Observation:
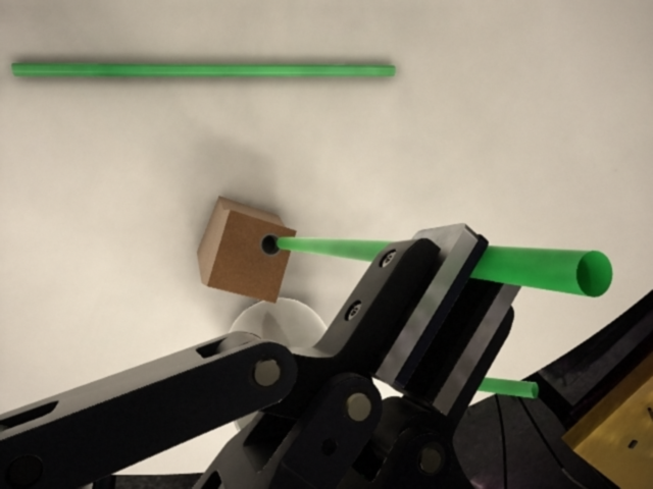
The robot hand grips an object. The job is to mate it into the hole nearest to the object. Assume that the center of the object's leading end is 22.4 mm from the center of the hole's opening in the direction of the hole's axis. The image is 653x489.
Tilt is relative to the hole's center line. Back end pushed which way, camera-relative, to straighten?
Away from the camera.
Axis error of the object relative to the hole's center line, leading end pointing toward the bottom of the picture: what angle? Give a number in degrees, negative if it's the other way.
0
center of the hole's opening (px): [271, 244]
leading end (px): [282, 243]
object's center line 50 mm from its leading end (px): [301, 244]
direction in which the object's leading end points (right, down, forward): [-0.29, -0.02, 0.96]
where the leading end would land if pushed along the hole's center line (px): [271, 241]
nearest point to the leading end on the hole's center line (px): [281, 246]
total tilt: 7°
